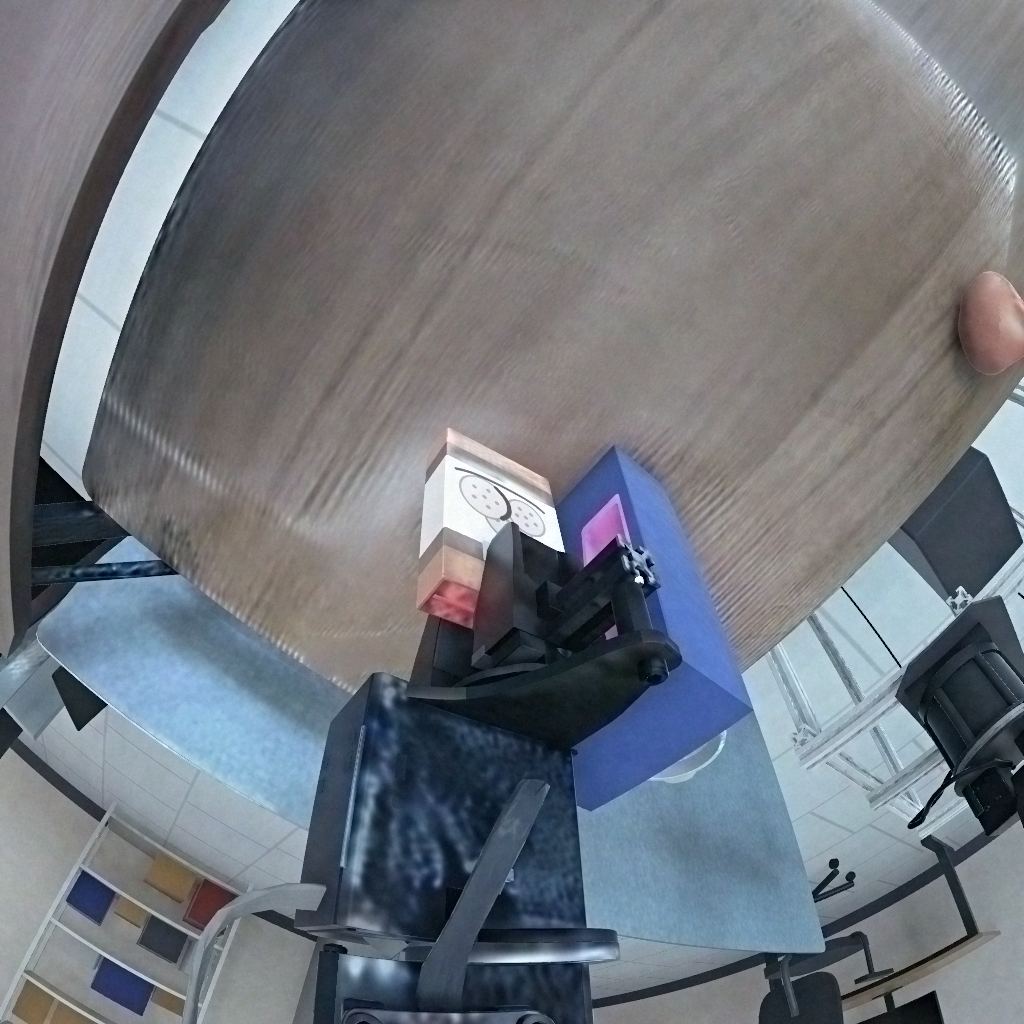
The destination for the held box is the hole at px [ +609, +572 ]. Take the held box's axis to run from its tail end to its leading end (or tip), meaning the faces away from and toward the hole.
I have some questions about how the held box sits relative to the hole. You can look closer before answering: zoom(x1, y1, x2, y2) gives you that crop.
zoom(270, 380, 660, 770)
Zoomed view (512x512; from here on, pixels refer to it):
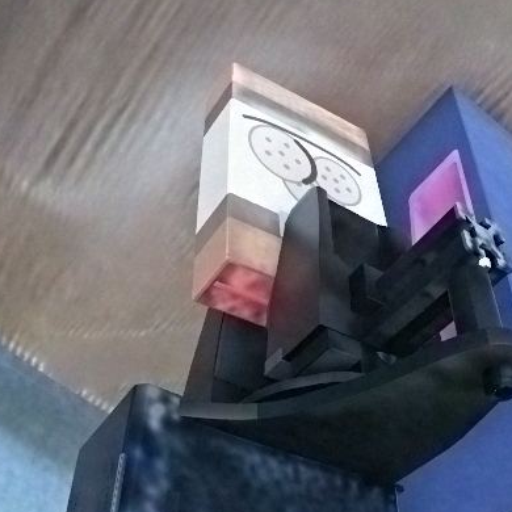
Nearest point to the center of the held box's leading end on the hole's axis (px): (400, 219)
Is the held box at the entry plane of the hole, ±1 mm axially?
No
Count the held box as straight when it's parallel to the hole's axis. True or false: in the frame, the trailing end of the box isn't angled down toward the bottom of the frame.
False
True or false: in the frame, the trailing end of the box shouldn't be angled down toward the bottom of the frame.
True
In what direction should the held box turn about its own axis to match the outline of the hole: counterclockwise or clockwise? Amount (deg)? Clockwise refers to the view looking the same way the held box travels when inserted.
5° counterclockwise
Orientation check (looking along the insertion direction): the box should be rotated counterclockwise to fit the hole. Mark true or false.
True
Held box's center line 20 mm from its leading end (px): (305, 203)
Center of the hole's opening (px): (445, 253)
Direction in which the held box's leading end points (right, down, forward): [0.82, 0.39, 0.42]
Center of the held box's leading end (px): (367, 231)
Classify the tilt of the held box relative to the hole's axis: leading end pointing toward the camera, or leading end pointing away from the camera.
Away
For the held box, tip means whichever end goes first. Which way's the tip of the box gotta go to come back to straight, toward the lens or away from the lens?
Toward
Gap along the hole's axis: 15.2 mm
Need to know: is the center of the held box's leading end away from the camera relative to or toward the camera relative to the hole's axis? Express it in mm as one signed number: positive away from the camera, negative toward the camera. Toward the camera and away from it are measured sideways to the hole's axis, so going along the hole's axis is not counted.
15.0
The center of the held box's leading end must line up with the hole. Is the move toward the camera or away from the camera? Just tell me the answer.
Toward
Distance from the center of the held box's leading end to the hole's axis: 16.8 mm
